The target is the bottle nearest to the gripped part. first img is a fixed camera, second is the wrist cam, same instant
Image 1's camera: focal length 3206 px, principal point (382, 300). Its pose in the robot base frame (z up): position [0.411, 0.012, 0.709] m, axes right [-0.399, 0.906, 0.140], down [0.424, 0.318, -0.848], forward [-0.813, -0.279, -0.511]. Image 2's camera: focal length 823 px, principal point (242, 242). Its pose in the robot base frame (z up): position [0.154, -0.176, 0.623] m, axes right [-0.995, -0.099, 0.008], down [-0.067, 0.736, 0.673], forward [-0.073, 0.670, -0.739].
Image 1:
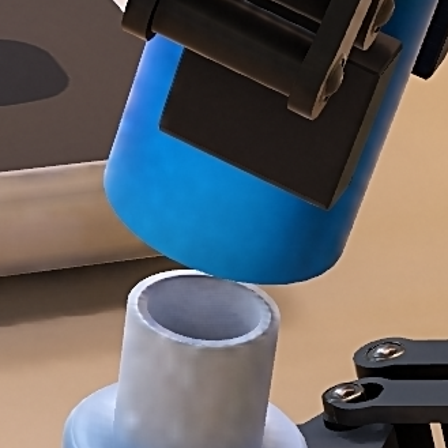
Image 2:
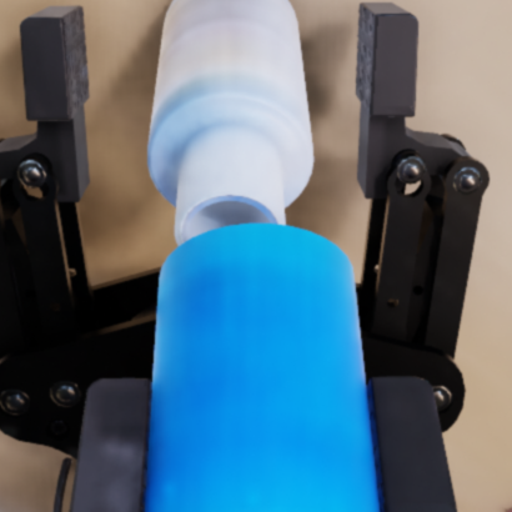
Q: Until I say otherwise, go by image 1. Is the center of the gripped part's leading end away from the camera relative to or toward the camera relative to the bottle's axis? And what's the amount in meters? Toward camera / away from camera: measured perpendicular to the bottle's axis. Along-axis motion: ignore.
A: away, 0.003 m

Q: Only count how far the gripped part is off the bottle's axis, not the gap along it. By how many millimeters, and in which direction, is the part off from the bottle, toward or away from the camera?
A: 3 mm away from the camera

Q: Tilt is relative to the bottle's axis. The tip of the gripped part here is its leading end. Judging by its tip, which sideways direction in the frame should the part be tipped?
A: Right

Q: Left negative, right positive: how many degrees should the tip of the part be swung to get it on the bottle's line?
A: 10°

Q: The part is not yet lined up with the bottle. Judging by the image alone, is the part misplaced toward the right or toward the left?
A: Toward the right

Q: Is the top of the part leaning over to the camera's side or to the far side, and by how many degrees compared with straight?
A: To the camera's side, 3 degrees.
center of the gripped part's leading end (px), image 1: (225, 207)
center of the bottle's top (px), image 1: (204, 309)
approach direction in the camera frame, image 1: [-0.14, 0.85, 0.51]
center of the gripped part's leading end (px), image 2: (256, 283)
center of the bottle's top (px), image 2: (230, 233)
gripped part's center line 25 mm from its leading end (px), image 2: (260, 463)
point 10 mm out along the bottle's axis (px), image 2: (230, 282)
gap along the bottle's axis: 0.010 m
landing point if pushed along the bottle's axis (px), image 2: (255, 231)
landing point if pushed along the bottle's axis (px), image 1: (213, 293)
